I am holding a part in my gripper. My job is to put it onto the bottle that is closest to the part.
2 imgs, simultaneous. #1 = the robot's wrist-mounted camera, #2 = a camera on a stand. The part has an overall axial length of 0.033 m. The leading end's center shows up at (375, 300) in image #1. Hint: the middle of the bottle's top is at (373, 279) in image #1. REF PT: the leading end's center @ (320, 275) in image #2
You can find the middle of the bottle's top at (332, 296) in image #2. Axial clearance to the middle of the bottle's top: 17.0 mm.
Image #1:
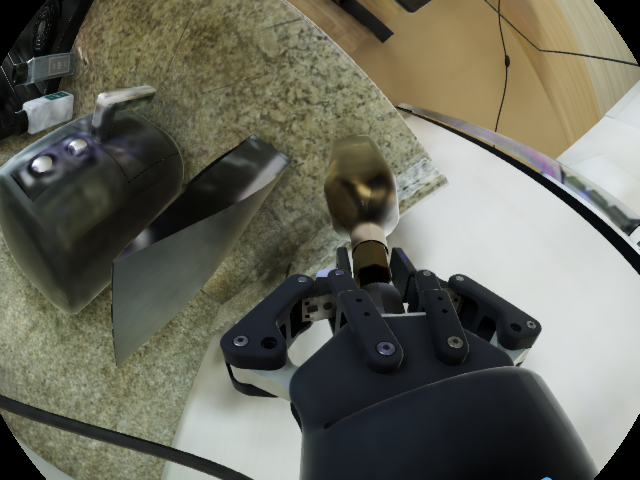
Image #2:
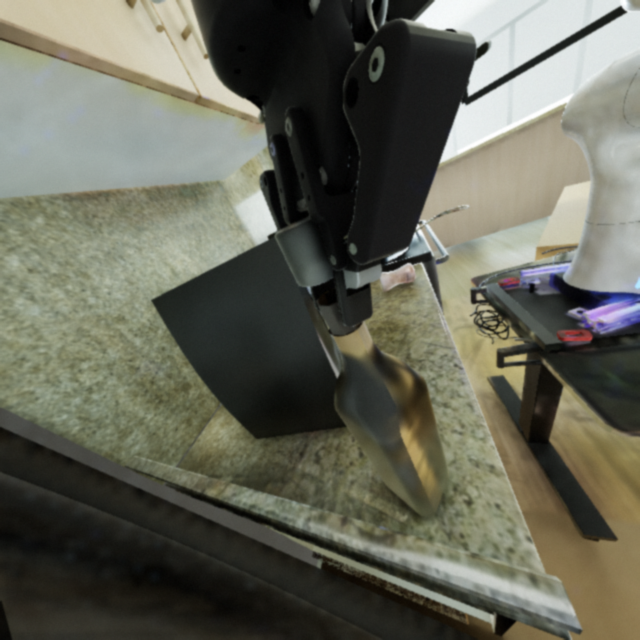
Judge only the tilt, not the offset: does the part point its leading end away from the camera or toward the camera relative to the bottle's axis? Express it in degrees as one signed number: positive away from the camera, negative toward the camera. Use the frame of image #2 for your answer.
3
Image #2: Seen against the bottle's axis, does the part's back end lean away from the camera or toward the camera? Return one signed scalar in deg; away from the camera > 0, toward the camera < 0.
-3
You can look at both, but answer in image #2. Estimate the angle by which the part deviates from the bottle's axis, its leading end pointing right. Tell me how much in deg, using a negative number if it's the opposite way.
-3
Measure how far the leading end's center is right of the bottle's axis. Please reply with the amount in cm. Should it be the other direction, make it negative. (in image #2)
-0.15
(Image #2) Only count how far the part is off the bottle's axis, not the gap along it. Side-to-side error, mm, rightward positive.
-1.5 mm
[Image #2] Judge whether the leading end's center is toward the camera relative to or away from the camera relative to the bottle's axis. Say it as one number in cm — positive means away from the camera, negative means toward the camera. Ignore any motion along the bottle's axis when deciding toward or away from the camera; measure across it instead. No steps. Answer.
-0.07
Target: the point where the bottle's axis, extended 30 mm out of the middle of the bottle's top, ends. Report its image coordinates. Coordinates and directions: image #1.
(377, 315)
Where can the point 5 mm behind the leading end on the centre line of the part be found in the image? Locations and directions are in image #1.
(376, 306)
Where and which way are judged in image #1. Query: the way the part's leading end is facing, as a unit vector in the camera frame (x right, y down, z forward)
[0.02, -0.54, 0.84]
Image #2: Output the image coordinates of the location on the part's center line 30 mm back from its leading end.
(300, 228)
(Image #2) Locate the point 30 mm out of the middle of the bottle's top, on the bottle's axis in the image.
(313, 255)
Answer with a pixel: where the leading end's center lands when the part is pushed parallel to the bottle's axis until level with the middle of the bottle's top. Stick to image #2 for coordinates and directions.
(330, 297)
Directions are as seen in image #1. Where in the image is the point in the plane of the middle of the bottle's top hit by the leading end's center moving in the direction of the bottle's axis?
(372, 280)
